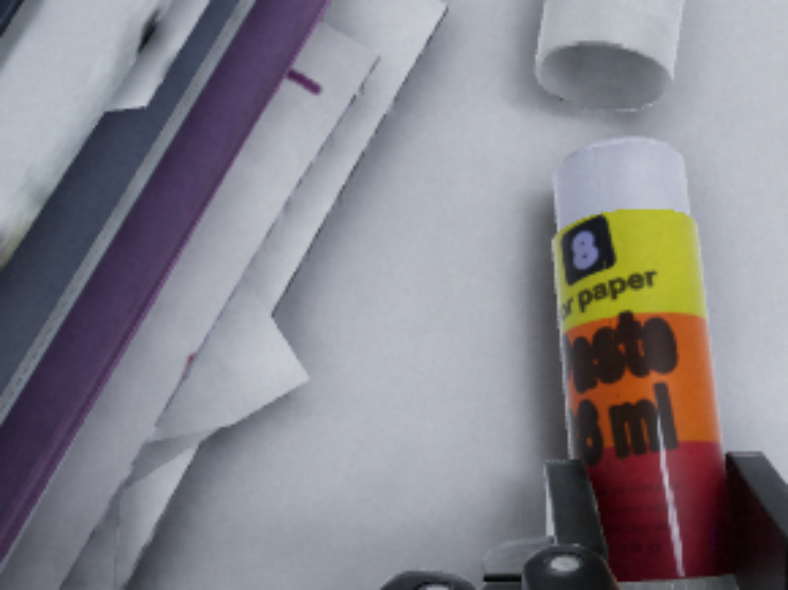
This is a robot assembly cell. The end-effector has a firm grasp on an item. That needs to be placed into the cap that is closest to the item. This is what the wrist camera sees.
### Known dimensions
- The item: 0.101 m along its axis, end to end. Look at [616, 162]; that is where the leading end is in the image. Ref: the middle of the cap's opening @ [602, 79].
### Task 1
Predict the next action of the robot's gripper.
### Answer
Tilt the item's rear end 13° left, pivoting on its leading end. Shift the item 6 mm left. Then push it straight in.

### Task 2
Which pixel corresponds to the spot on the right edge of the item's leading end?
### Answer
[676, 157]

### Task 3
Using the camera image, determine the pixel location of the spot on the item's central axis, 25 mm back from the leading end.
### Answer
[628, 278]

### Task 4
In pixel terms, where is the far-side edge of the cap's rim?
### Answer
[598, 109]

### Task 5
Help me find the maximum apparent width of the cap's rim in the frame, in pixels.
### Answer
129

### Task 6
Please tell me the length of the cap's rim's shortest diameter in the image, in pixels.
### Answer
65

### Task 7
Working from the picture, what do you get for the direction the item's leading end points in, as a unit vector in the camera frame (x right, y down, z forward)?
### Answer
[-0.06, -0.98, 0.20]

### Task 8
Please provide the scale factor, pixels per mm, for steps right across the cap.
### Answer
4.8

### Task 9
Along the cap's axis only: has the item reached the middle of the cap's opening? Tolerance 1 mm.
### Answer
no

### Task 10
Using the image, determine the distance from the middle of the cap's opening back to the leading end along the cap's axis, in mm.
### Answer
18

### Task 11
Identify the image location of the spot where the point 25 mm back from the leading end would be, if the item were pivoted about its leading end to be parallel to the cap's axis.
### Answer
[599, 278]

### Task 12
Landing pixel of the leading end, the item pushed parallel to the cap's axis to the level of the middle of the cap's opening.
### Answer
[628, 82]
